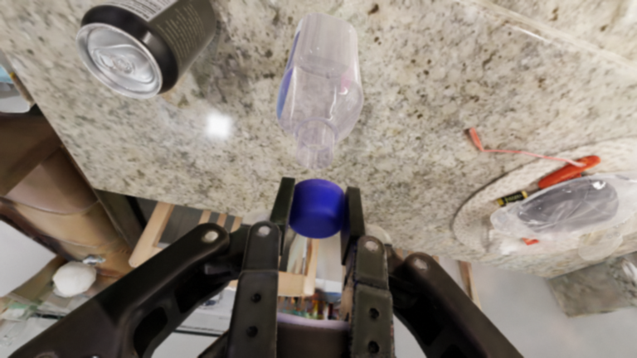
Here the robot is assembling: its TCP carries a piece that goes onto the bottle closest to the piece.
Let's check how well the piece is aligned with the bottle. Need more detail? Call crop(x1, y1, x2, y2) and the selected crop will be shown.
crop(250, 60, 420, 230)
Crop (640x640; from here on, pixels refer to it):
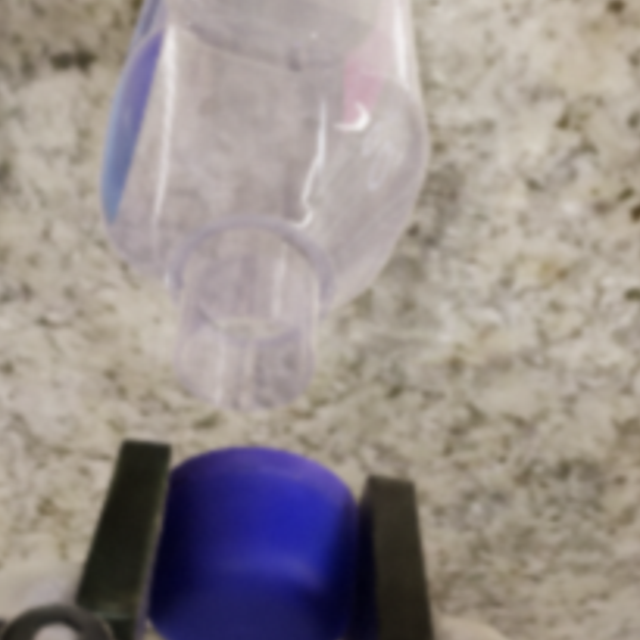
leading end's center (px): [256, 511]
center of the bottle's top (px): [243, 363]
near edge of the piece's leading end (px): [263, 445]
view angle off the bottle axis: 45 deg
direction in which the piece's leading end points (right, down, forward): [0.08, -0.75, 0.65]
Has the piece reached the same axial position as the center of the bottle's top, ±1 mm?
no
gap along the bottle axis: 33.6 mm
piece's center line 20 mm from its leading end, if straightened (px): [247, 629]
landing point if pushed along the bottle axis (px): [268, 356]
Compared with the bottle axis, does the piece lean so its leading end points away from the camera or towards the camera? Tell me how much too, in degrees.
away, 1 deg
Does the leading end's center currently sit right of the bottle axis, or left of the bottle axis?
right
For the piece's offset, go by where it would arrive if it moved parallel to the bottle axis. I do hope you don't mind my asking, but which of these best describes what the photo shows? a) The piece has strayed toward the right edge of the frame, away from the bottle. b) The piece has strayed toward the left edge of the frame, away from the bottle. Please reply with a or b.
a
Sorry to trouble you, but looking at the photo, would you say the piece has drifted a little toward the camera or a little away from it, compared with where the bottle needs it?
toward
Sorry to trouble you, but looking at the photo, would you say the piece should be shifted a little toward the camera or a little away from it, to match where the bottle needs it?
away
